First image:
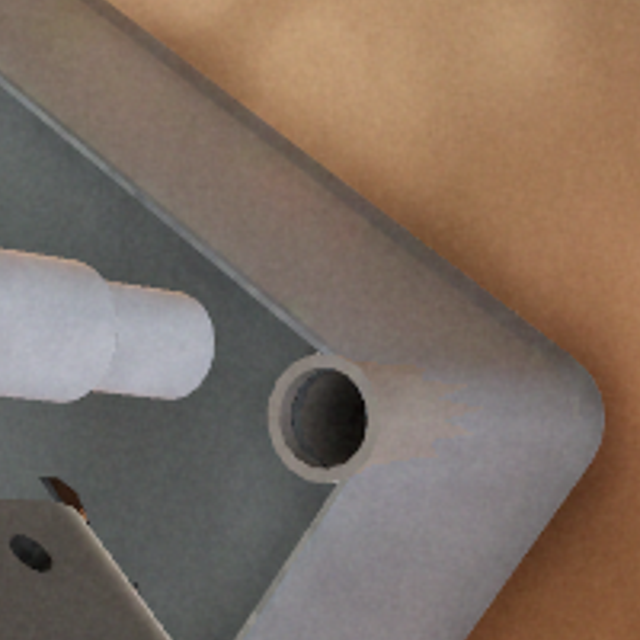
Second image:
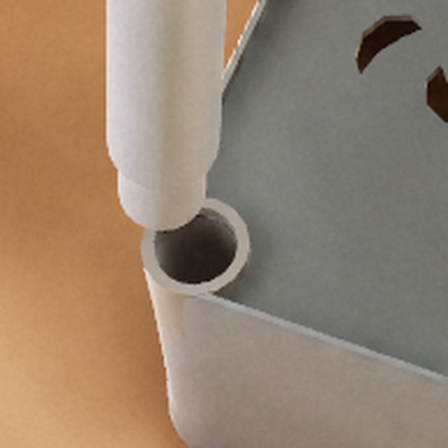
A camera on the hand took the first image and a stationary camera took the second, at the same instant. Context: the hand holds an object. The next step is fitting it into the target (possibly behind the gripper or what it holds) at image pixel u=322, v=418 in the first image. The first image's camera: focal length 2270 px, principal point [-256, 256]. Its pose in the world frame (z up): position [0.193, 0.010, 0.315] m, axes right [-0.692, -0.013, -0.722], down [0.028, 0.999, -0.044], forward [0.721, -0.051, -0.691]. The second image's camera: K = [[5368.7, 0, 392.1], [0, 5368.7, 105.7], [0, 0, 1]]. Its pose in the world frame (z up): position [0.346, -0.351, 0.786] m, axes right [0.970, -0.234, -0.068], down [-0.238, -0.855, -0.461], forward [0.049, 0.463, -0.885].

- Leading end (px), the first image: [172, 345]
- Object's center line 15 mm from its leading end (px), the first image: [83, 333]
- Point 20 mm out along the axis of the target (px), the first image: [233, 418]
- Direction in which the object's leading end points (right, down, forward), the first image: [0.79, 0.11, 0.61]
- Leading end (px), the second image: [162, 190]
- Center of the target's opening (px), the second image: [195, 245]
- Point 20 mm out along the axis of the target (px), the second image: [181, 186]
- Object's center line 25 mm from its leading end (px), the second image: [163, 118]
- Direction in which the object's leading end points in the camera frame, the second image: [-0.05, 0.42, 0.91]
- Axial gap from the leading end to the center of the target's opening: 37.0 mm
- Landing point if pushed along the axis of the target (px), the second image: [188, 300]
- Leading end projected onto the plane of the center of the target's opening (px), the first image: [343, 350]

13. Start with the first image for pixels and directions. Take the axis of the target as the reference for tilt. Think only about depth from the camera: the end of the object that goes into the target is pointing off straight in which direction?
Toward the camera

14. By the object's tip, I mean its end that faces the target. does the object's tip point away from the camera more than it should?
no

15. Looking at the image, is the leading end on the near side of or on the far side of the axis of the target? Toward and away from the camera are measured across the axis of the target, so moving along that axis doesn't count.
Near side

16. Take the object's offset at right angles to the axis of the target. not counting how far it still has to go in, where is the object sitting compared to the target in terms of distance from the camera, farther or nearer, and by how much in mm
nearer, 3.1 mm

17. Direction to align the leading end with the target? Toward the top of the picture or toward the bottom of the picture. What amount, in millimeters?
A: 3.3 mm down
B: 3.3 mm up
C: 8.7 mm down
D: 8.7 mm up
C

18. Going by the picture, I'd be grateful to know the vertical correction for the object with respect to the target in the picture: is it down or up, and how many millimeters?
Down, 8.7 mm
